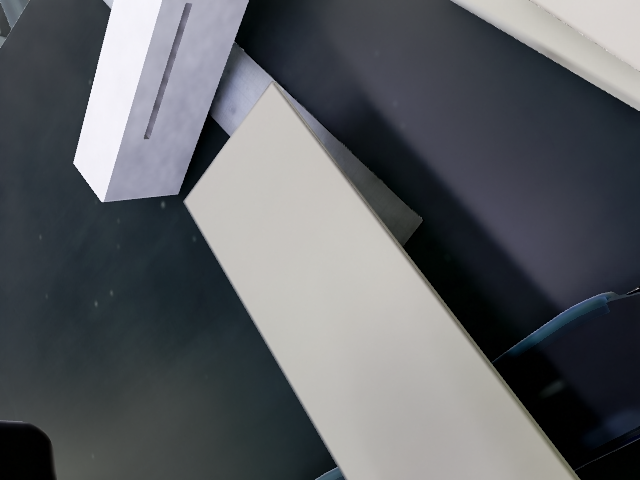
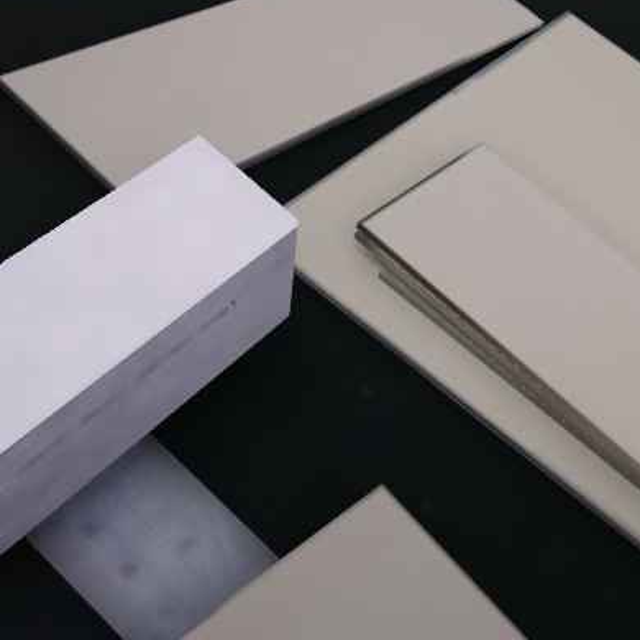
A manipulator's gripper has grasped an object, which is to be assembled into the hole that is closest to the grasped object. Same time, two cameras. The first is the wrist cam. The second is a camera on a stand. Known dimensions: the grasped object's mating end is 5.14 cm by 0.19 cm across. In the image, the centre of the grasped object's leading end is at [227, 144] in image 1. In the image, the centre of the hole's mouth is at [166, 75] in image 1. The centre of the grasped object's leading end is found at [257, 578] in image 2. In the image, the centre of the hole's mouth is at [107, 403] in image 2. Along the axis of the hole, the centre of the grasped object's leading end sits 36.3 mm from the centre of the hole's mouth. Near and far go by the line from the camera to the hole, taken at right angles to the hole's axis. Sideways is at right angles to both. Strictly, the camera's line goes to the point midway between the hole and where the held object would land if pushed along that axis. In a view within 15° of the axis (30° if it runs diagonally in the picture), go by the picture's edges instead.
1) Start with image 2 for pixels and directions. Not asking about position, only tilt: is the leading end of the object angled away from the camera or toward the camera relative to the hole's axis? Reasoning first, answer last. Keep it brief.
If it were straight, the object would be seen about 81° from end-on
It's seen about 75° from end-on
Its tail end leans 81 - 75 = 6° toward the camera, so its leading end points away from the camera
Answer: away

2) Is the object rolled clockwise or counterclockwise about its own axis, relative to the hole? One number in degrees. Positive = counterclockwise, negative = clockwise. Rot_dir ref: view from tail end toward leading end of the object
-13

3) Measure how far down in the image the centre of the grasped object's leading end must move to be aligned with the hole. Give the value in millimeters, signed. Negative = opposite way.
-3.1

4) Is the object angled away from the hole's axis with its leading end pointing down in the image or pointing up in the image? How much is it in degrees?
5° up
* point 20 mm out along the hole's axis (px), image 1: [197, 108]
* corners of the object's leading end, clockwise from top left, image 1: [271, 80], [276, 82], [187, 201], [182, 201]
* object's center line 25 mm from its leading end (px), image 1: [264, 199]
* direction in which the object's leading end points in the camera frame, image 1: [-0.51, -0.73, 0.46]
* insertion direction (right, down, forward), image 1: [-0.61, -0.65, 0.46]
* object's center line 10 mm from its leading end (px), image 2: [299, 628]
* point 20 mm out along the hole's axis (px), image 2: [196, 488]
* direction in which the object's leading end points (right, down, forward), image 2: [-0.71, -0.64, 0.30]
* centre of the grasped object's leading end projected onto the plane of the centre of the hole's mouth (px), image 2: [94, 420]
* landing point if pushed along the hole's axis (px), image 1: [169, 82]
